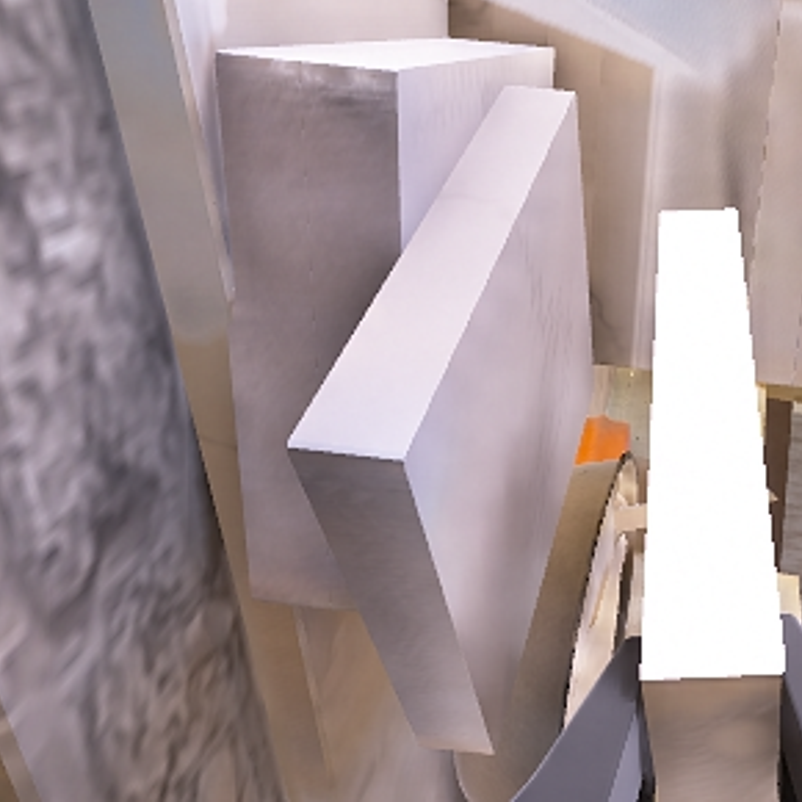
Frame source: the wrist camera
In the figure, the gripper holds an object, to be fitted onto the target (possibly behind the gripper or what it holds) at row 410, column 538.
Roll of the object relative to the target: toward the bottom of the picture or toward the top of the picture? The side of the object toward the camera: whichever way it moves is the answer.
up

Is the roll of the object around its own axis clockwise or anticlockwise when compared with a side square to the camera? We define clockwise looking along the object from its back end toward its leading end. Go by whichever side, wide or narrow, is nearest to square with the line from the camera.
clockwise

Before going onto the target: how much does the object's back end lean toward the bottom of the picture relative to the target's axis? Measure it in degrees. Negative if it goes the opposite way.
-9

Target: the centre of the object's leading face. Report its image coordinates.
[672, 564]

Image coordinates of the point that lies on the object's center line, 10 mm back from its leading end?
[727, 562]

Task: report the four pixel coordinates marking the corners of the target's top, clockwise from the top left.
[577, 70], [594, 387], [497, 762], [405, 464]

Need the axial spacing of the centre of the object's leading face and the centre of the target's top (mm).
31.6

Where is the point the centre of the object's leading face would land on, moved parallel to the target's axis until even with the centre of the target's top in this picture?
[504, 544]

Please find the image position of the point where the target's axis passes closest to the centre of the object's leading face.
[690, 427]
